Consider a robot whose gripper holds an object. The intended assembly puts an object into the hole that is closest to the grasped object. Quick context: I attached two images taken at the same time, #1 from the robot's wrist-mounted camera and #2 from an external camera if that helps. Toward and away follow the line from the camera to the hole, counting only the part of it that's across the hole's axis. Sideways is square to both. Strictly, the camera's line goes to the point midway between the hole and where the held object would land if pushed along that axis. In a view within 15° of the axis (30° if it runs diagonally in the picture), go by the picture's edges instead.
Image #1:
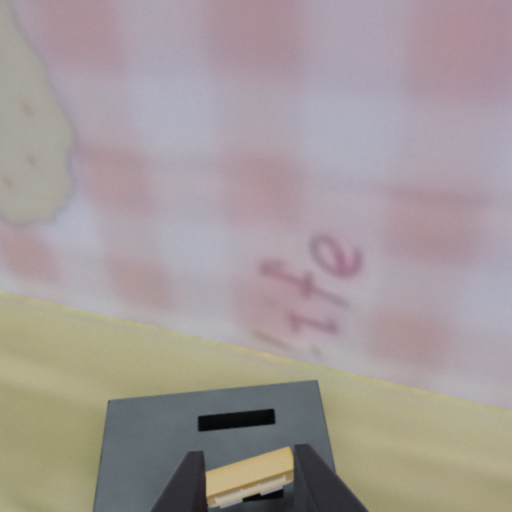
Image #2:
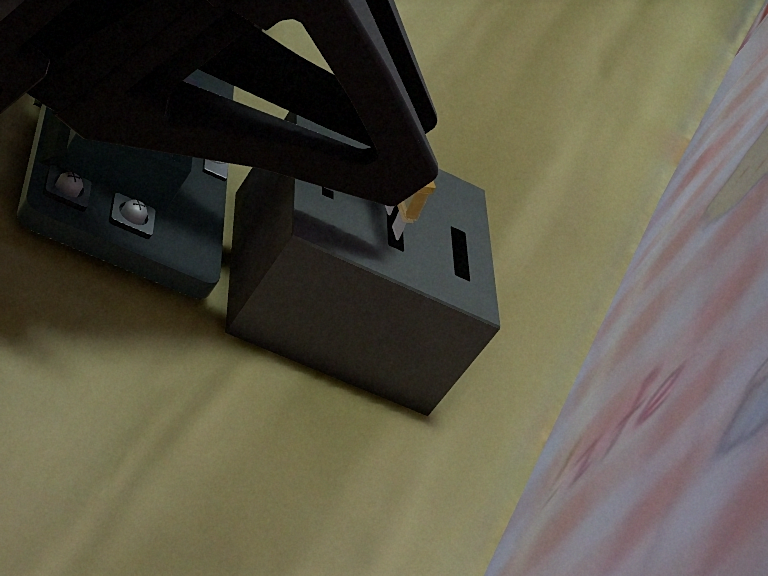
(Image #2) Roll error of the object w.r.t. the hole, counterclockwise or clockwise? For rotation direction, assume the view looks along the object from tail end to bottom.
counterclockwise

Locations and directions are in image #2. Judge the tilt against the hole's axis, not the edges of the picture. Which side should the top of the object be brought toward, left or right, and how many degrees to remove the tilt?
Right, 10°

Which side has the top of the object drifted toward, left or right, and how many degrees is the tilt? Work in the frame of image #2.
Left, 10°

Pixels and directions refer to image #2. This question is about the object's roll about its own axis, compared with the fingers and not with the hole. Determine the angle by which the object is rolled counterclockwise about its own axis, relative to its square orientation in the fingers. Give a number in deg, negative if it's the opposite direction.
13

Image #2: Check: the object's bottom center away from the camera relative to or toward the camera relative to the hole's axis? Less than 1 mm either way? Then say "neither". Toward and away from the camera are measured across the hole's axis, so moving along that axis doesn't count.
toward

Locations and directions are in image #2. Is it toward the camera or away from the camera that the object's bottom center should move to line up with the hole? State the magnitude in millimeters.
away, 2.9 mm

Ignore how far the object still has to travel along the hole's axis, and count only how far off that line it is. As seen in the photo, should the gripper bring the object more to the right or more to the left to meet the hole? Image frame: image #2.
It should bring it more to the right.

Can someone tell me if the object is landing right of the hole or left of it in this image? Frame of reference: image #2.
It's landing left of it.

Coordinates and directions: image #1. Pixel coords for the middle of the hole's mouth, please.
(241, 492)

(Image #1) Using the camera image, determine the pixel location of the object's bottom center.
(251, 497)

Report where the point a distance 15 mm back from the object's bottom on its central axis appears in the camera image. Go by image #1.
(248, 475)

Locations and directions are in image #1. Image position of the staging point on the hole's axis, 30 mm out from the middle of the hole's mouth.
(230, 415)

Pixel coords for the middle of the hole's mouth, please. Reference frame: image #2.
(395, 223)

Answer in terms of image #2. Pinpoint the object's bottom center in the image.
(391, 221)

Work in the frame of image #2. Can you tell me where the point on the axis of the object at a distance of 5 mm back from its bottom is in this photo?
(398, 204)

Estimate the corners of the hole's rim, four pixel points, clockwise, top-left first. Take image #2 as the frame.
(386, 196), (401, 203), (404, 252), (388, 245)

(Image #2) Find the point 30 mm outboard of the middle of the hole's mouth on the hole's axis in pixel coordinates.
(462, 131)

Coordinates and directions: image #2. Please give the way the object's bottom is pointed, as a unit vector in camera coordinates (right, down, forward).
[-0.34, 0.73, 0.59]

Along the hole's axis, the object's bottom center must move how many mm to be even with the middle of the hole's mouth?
1.7 mm

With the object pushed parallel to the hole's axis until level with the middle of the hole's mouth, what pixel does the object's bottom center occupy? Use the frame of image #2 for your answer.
(387, 225)

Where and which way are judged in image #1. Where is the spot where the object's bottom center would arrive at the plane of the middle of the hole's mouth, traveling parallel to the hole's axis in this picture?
(252, 500)

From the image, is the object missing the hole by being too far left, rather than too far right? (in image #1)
No
